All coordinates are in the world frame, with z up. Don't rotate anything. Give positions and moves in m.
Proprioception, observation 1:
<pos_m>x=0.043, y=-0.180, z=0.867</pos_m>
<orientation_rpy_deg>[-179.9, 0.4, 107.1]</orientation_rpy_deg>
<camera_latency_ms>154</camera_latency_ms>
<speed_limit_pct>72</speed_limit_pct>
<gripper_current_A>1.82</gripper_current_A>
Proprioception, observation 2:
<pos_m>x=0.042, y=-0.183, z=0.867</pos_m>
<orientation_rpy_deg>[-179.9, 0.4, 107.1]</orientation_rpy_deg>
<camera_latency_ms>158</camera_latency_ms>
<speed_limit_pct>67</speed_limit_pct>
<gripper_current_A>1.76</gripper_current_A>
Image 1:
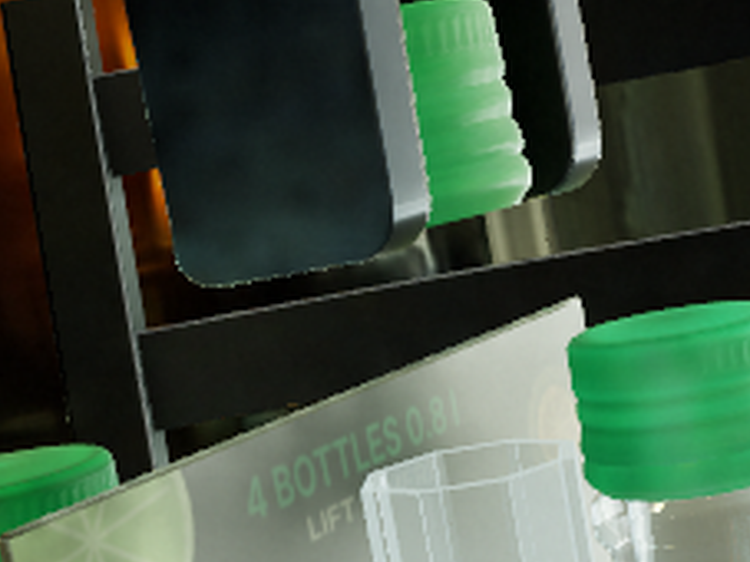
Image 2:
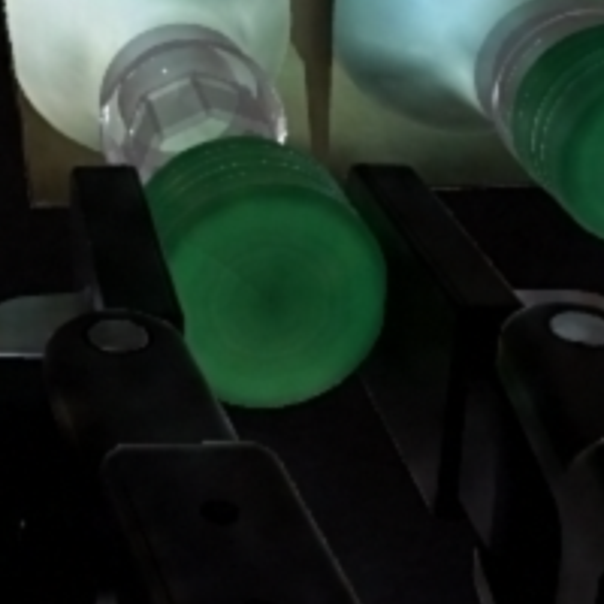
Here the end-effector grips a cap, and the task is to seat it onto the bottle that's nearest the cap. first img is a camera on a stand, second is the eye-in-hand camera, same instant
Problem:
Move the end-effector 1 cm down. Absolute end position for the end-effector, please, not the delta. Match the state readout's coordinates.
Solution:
x=0.042, y=-0.183, z=0.857

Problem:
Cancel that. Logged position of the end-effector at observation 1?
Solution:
x=0.043, y=-0.180, z=0.867

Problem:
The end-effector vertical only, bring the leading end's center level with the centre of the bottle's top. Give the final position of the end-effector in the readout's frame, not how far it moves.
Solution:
x=0.042, y=-0.183, z=0.846
